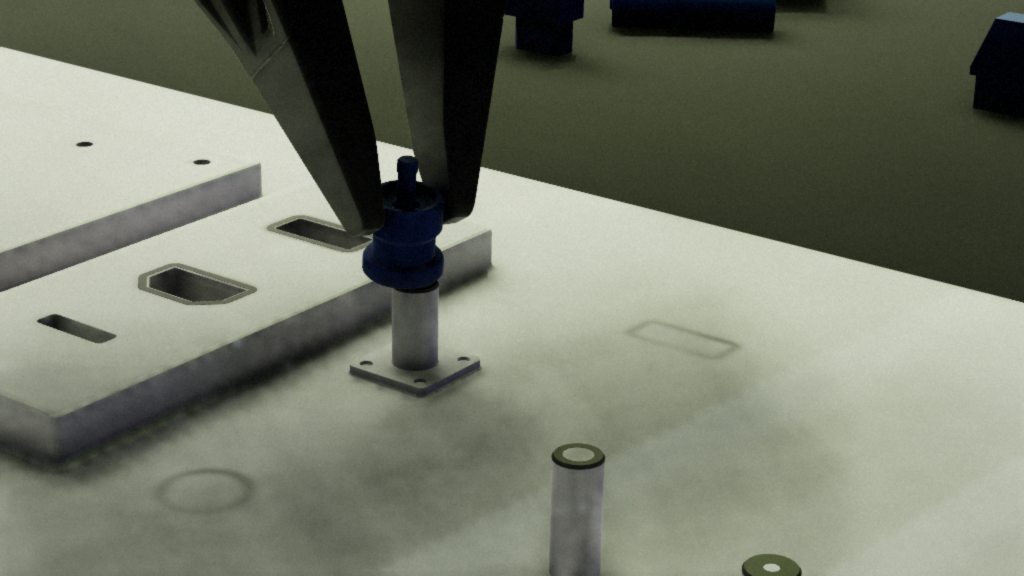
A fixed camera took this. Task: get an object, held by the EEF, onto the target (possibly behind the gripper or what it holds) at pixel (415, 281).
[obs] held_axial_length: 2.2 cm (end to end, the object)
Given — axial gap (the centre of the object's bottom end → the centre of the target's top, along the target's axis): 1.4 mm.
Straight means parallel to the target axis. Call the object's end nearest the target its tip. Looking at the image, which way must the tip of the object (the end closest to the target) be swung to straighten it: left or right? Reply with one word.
right
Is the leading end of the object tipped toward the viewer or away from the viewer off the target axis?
Away
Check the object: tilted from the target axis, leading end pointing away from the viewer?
Yes
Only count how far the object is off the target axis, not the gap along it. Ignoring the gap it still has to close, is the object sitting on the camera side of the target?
No
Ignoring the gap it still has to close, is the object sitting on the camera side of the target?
No
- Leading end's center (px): (402, 270)
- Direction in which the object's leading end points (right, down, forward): [-0.07, 0.87, 0.49]
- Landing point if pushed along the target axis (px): (402, 277)
